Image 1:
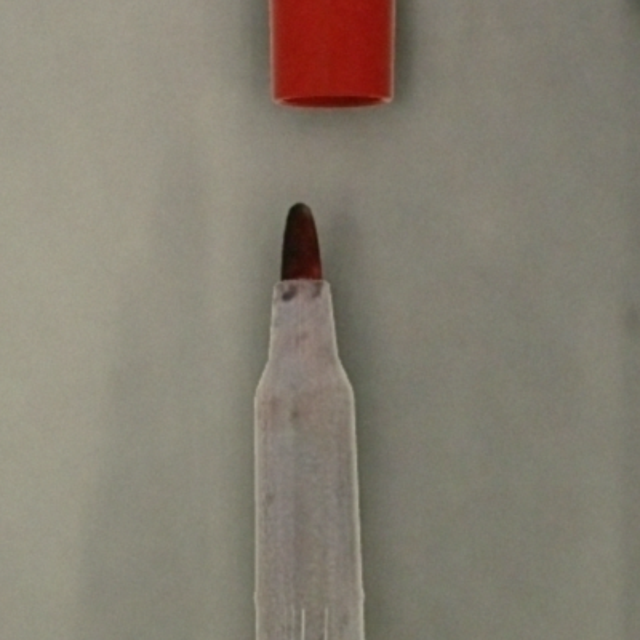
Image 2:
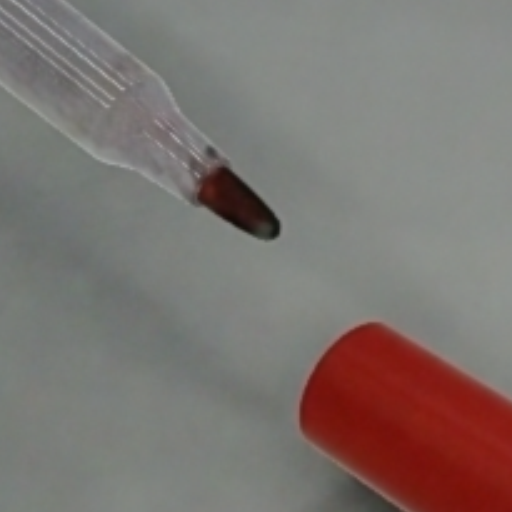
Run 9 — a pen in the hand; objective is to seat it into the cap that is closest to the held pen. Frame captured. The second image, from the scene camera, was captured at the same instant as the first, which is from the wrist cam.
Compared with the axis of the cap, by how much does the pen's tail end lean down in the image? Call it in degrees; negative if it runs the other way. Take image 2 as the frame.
-5.6
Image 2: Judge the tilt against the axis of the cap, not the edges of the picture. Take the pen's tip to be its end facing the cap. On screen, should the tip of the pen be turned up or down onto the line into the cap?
up
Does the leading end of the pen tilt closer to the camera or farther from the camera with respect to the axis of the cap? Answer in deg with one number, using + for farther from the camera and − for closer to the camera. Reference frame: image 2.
11.1
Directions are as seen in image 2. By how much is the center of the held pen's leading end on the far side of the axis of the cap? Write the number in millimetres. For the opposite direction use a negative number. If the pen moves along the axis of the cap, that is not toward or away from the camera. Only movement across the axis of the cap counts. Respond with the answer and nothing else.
-5.1
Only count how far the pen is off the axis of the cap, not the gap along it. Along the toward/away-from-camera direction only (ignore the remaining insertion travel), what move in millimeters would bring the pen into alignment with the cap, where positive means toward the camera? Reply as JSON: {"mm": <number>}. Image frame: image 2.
{"mm": -5.1}
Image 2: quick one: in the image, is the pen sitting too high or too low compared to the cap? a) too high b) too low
a
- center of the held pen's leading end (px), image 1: x=299, y=203
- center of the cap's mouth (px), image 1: x=332, y=101
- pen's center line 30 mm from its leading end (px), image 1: x=308, y=566
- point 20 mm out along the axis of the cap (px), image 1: x=333, y=322
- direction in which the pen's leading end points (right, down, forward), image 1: [-0.02, -0.99, 0.13]
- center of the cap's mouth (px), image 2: x=346, y=383
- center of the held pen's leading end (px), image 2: x=277, y=235
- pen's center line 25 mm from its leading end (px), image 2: x=50, y=56
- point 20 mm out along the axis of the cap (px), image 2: x=167, y=267
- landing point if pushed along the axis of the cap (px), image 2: x=364, y=289
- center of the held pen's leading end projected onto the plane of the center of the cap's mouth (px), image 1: x=298, y=91
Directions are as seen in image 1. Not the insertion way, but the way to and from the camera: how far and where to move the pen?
7.9 mm farther from the camera
